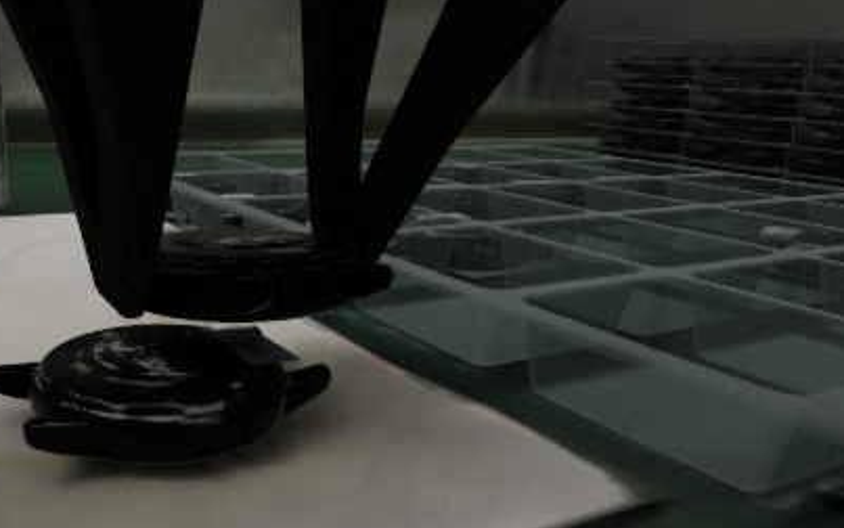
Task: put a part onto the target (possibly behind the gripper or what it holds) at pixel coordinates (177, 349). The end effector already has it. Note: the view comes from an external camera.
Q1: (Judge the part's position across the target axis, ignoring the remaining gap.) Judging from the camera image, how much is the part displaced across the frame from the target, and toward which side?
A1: 11 mm toward the right
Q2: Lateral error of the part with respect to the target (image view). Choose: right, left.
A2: Right
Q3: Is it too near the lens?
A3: No
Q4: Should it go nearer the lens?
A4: Yes
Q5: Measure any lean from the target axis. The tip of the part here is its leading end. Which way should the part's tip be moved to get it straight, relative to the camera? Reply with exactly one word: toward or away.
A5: away
